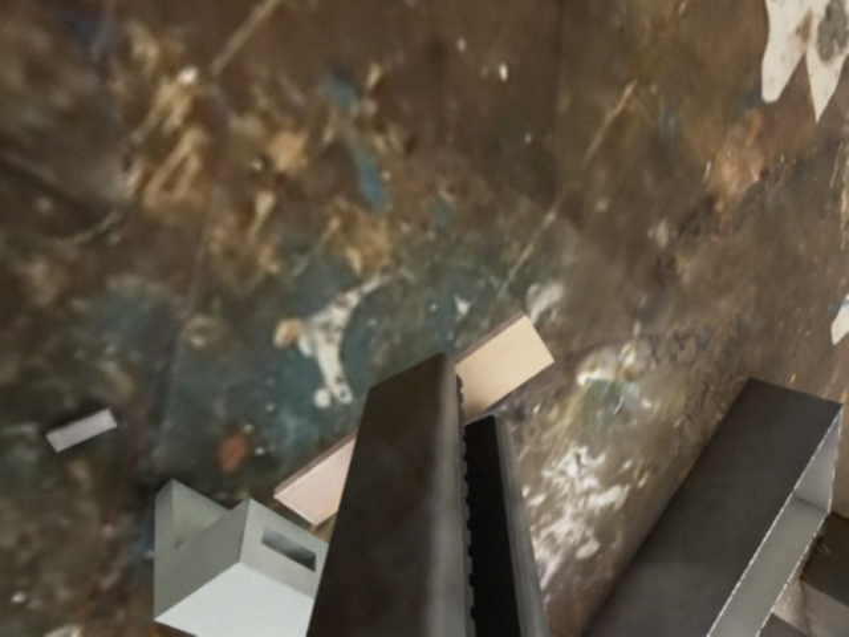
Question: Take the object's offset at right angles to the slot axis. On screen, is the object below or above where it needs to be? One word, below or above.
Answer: above

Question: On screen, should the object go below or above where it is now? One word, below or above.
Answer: below

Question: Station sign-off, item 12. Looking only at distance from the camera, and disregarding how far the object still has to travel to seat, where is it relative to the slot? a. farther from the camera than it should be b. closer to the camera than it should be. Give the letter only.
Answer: a

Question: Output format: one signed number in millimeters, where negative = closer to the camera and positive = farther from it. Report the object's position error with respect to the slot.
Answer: 4.1

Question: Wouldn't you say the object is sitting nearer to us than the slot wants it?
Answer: No
